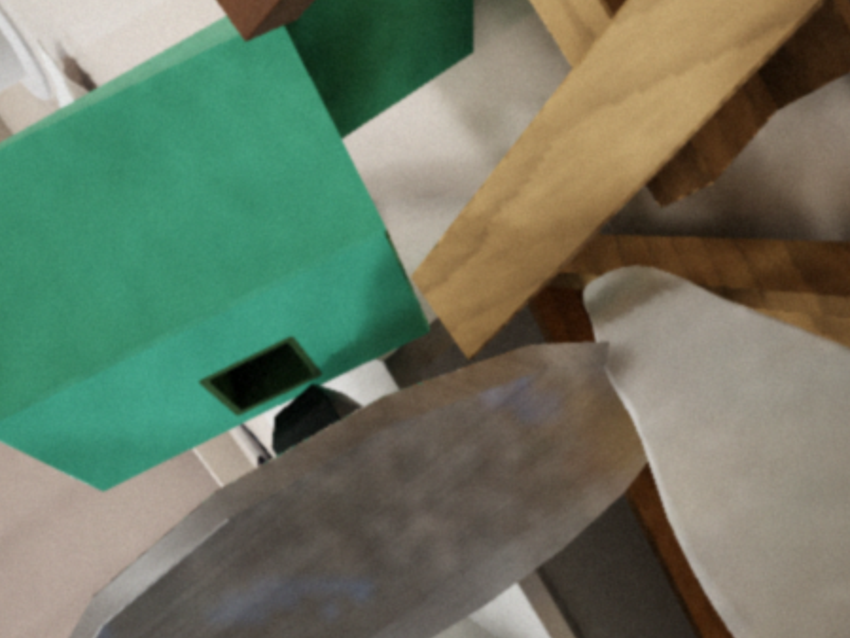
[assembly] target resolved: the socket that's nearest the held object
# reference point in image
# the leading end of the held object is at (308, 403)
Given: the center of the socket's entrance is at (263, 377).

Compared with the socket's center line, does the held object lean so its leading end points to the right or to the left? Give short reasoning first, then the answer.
Leading end at (308, 403)
20 mm back along its center line: (378, 533)
If it were straight, that would be at (365, 542)
The difference has a component of 15.1 px to the right
At about 8.44 px/mm, that's 15.1 / 8.44 = 1.8 mm
Its back end leans asin(1.8 / 20) = 5° that way, so its leading end points to the left
=> Left
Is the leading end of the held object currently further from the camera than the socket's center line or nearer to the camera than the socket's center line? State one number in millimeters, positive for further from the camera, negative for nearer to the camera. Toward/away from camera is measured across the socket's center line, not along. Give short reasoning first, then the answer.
Leading end at (308, 403), socket at (263, 377)
Gap along the axis ≈ 3.2 mm
Pushed straight in, it lands at (300, 383)
Its miss has a component of 18.6 px further from the camera
Scale that way ≈ 3.68 px/mm
Offset = 18.6 / 3.68 = 5.1 mm
=> +5.1
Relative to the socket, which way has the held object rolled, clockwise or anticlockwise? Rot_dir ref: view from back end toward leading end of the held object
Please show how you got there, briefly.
Across its leading end, its midline runs from (286, 422) to (331, 384)
Matched to the socket, that would run from (281, 419) to (335, 387)
So it's rolled about 19° anticlockwise
=> Anticlockwise
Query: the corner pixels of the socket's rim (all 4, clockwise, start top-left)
(207, 380), (287, 342), (314, 375), (241, 410)
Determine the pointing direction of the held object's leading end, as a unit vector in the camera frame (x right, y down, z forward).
[-0.49, -0.75, 0.44]
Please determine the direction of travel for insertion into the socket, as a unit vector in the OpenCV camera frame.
[-0.41, -0.81, 0.43]
